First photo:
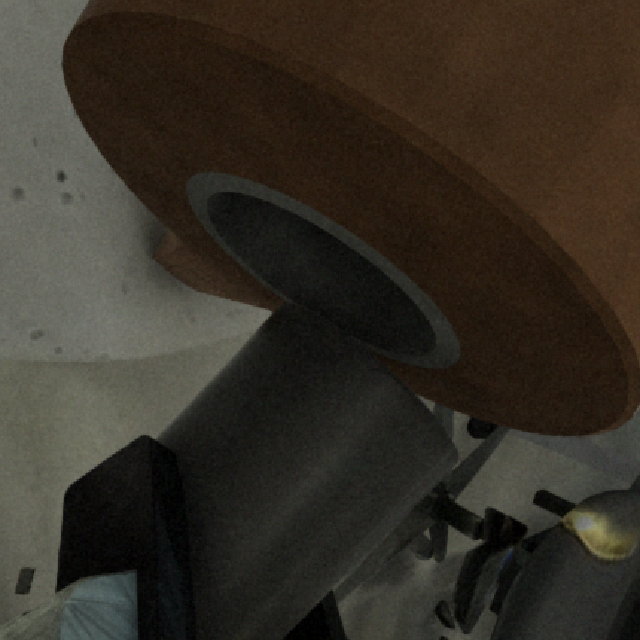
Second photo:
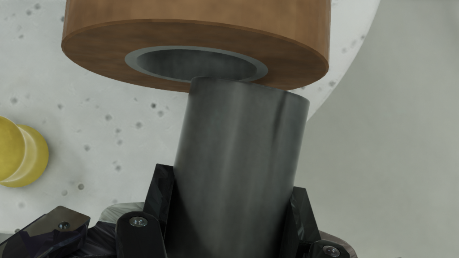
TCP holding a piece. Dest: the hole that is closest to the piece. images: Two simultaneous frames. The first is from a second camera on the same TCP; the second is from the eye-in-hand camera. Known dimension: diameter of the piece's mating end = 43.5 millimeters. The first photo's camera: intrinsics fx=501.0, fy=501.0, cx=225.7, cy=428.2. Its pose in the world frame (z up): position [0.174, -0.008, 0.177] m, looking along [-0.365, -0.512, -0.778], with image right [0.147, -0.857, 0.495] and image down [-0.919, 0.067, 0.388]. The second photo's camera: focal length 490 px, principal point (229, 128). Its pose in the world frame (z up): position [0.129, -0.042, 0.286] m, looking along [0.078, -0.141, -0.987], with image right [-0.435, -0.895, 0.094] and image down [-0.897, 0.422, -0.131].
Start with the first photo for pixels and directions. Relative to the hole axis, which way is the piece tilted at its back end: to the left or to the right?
Left
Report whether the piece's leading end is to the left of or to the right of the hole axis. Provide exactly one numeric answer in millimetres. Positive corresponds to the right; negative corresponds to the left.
+17
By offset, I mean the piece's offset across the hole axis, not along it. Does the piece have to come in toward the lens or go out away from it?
in
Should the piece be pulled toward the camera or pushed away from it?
pulled
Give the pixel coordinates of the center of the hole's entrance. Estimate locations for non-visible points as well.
(316, 282)
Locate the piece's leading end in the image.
(366, 382)
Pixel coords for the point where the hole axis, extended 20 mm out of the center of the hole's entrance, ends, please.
(250, 381)
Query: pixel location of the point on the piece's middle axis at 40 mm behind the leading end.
(221, 531)
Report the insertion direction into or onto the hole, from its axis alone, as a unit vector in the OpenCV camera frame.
[0.55, -0.83, -0.07]
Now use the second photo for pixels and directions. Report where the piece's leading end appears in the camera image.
(250, 90)
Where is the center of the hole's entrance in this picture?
(196, 67)
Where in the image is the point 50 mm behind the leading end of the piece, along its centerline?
(223, 226)
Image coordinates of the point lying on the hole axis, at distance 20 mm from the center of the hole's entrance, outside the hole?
(193, 120)
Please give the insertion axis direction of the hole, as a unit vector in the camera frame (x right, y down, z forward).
[0.06, -0.99, 0.14]
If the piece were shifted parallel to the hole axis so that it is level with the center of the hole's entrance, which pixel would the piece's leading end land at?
(252, 69)
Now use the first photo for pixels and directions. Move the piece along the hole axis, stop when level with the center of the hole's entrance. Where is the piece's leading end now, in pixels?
(389, 347)
